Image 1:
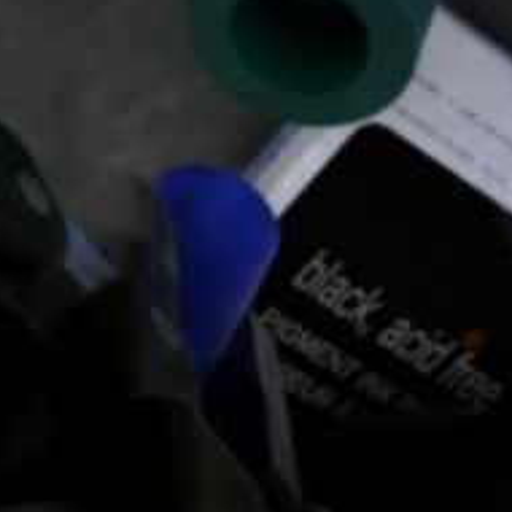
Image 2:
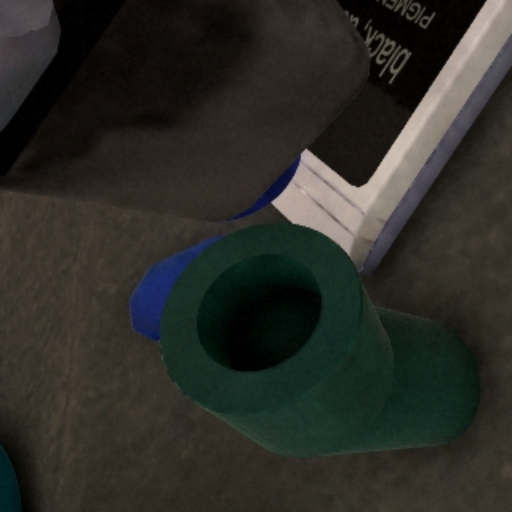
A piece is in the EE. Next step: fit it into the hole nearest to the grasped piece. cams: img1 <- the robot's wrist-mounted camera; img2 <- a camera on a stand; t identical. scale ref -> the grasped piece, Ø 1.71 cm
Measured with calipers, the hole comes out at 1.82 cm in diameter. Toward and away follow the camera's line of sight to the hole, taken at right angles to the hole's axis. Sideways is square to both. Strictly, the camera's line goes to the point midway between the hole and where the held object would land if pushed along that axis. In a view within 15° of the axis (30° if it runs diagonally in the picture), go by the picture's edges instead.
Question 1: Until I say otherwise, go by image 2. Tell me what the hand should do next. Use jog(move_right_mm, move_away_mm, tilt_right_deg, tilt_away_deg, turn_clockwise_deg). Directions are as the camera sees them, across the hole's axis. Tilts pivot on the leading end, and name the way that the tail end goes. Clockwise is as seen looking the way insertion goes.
jog(-8.2, -3.0, 2, 6, 0)
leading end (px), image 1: x=212, y=219
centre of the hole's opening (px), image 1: x=298, y=39
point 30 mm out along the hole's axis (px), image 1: x=227, y=207
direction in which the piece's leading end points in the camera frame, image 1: [0.40, -0.66, 0.64]
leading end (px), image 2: x=228, y=155
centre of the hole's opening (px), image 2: x=258, y=310
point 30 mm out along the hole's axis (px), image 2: x=153, y=186
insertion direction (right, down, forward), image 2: [0.13, 0.48, 0.87]
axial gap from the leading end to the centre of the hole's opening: 2.51 cm
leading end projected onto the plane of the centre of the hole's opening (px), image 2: x=296, y=262
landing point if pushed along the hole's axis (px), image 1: x=270, y=82
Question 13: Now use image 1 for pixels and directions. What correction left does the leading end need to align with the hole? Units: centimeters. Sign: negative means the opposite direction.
-0.11
